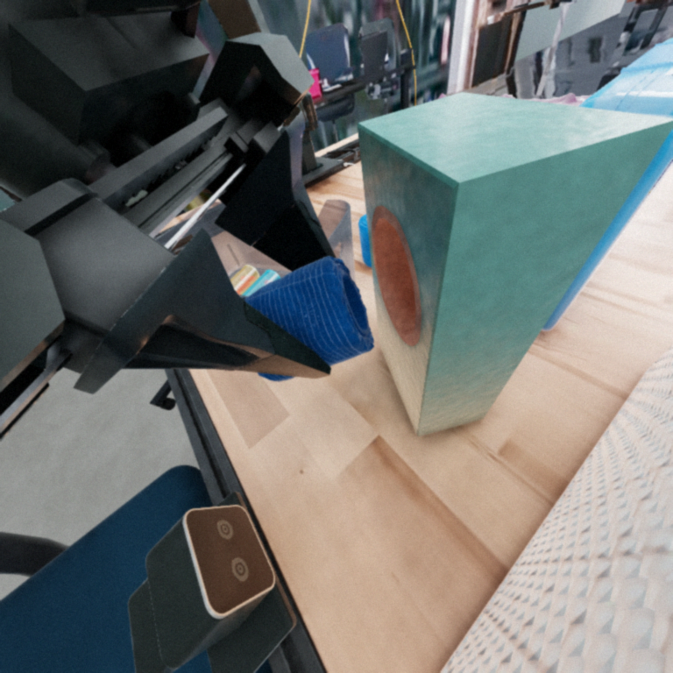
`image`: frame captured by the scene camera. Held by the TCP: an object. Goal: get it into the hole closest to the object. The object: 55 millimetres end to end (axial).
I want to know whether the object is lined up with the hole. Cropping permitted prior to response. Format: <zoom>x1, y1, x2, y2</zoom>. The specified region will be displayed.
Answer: <zoom>180, 140, 450, 410</zoom>
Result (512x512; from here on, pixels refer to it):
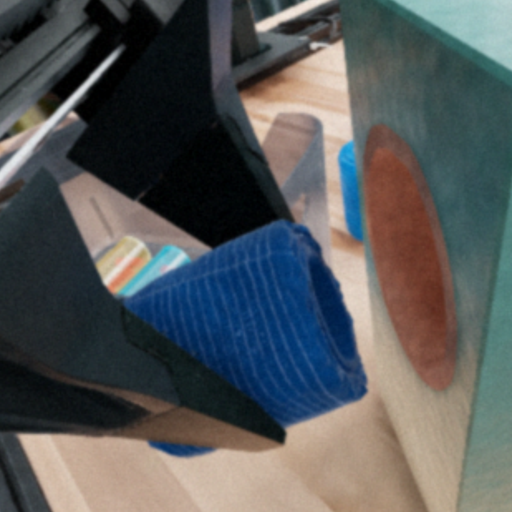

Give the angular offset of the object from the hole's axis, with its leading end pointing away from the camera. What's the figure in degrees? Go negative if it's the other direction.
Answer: -16

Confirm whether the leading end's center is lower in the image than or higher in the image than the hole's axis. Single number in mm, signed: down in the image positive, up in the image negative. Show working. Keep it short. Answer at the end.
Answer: Leading end at (335, 305), hole at (401, 264)
Gap along the axis ≈ 18.5 mm
Pushed straight in, it lands at (407, 284)
Its miss has a component of 20.9 px down in the image
Scale that way ≈ 4.09 px/mm
Offset = 20.9 / 4.09 = 5.1 mm
Final answer: 5.1

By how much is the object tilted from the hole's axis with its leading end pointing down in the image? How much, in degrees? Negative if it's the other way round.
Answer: -6
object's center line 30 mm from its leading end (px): (232, 346)
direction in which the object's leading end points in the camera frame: [0.89, -0.32, -0.31]
